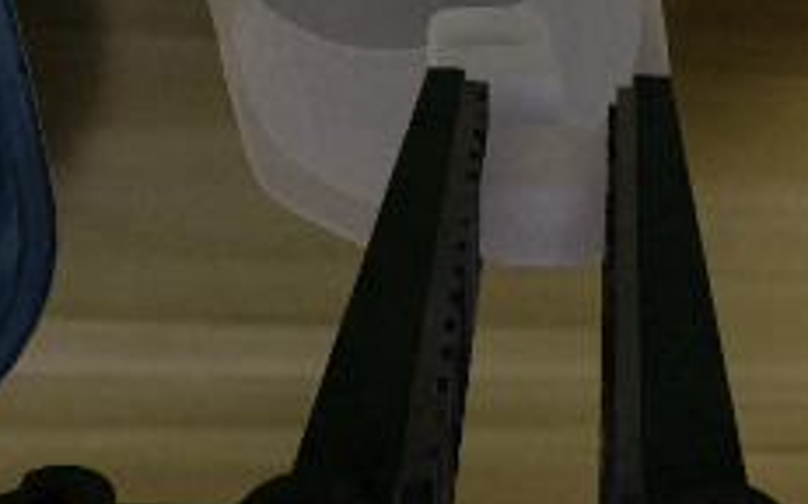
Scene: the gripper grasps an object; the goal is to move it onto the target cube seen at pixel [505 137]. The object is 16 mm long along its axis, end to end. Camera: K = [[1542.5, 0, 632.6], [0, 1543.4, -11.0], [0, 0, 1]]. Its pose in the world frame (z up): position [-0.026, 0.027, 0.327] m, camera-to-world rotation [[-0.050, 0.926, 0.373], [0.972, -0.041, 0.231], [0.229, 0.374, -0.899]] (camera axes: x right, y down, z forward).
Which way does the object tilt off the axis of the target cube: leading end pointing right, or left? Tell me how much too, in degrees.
right, 12°
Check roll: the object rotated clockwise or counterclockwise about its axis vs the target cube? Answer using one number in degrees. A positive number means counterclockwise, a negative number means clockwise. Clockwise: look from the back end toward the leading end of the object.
0
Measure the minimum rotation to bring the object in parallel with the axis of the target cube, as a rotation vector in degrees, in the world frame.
[-12, -2, 0]
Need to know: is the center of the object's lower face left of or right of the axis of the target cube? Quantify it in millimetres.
right, 4.1 mm
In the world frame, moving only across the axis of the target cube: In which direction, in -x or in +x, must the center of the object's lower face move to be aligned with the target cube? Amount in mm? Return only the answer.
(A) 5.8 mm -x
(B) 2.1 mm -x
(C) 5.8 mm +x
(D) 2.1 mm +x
B
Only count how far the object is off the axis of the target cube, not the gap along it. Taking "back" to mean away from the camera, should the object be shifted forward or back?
forward
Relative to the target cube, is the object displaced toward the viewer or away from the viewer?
Away from the viewer
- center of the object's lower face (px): [547, 161]
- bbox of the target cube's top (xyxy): [447, 81, 563, 192]
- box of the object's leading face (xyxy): [486, 117, 608, 203]
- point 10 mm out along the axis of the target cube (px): [517, 174]
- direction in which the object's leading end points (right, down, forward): [-0.01, -0.41, 0.91]
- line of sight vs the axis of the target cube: 29°
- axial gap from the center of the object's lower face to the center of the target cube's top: 3.4 mm
